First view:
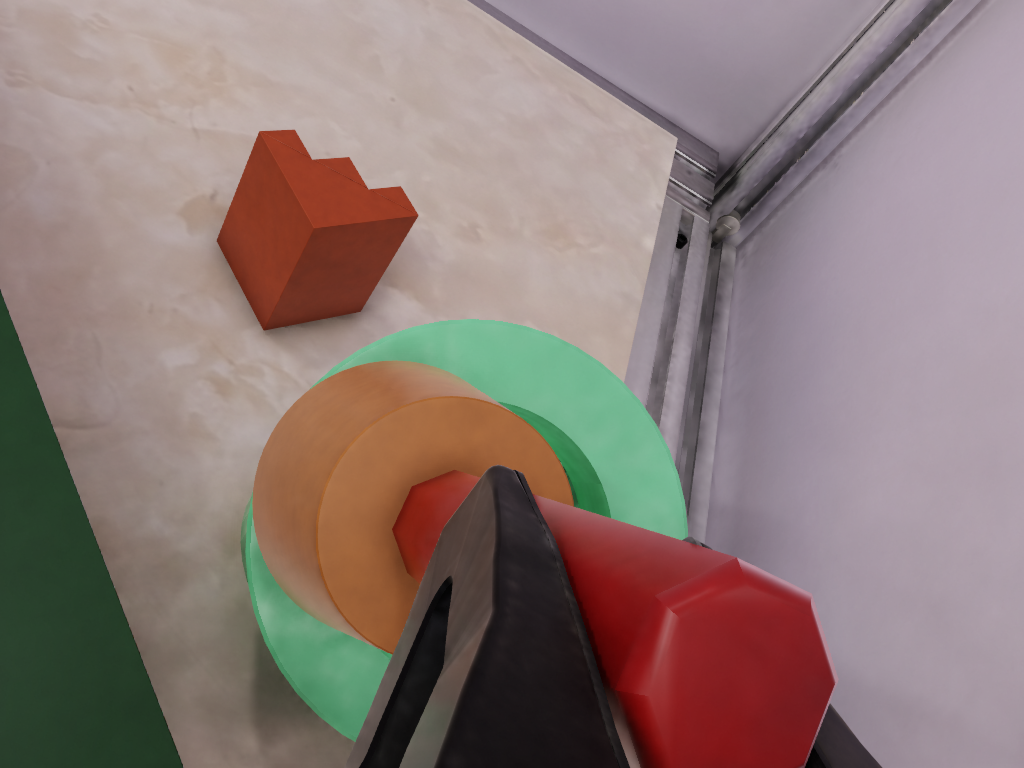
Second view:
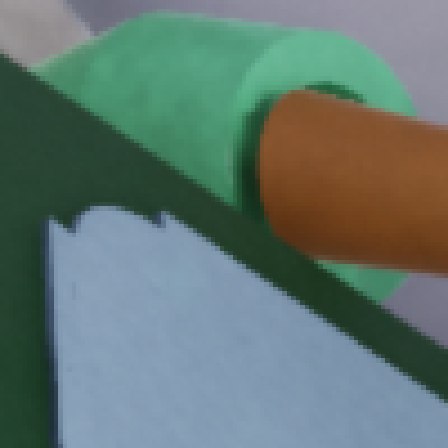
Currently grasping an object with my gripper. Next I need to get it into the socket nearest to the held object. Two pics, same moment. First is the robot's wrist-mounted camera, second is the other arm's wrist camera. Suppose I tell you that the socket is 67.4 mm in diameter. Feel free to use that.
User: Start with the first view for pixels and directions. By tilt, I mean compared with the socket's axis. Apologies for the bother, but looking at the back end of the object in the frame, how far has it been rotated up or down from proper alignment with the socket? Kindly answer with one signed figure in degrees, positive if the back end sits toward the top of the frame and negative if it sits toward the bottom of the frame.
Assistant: -4°

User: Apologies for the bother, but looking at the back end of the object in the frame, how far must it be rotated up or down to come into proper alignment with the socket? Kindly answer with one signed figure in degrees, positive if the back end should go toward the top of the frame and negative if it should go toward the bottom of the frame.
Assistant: +4°

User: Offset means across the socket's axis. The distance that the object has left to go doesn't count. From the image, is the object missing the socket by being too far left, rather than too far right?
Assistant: Yes

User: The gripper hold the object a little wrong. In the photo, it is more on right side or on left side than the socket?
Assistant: Left side

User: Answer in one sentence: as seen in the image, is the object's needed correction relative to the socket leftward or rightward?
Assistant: Its needed correction is rightward.

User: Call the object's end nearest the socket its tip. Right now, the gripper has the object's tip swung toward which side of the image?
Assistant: Left

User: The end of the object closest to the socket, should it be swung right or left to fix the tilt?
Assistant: It should be swung right.

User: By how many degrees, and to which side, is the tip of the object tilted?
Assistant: 7° to the left

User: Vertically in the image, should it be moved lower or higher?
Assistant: Lower

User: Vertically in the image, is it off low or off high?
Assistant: High

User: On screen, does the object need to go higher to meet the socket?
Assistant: No
